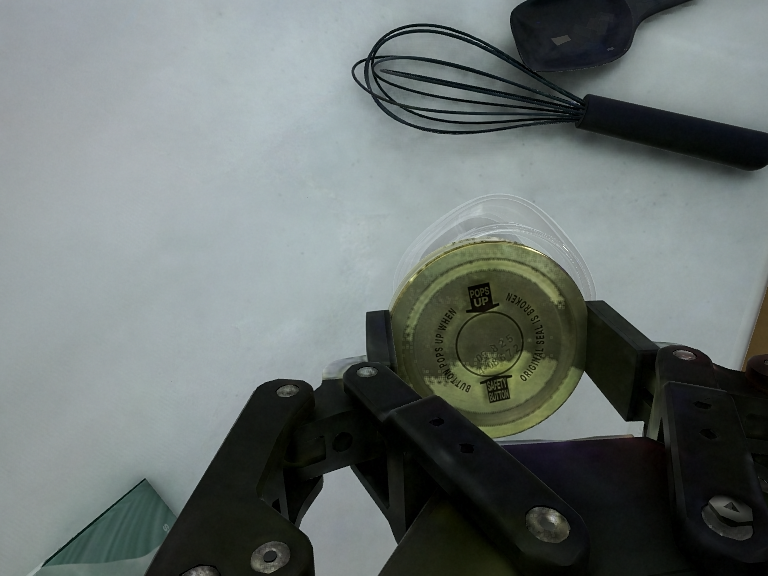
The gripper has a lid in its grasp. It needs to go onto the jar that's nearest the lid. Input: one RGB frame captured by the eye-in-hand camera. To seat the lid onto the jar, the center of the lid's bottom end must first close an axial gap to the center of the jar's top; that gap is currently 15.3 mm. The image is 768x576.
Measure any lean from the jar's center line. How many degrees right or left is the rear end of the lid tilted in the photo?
7° right.
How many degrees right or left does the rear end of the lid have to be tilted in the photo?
7° left.
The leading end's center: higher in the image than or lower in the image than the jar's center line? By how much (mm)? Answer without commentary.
7.0 mm lower
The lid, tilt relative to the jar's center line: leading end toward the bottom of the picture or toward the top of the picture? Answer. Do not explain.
Up
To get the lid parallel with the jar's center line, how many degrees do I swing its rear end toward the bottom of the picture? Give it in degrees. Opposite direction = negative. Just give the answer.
-6
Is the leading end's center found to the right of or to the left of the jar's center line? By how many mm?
10.8 mm left
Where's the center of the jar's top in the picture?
[507, 308]
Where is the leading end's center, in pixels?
[481, 334]
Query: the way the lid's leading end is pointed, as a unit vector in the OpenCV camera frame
[-0.04, -0.20, 0.98]
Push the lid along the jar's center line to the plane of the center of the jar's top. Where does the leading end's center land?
[477, 326]
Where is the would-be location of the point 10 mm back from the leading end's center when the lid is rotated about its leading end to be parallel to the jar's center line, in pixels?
[484, 340]
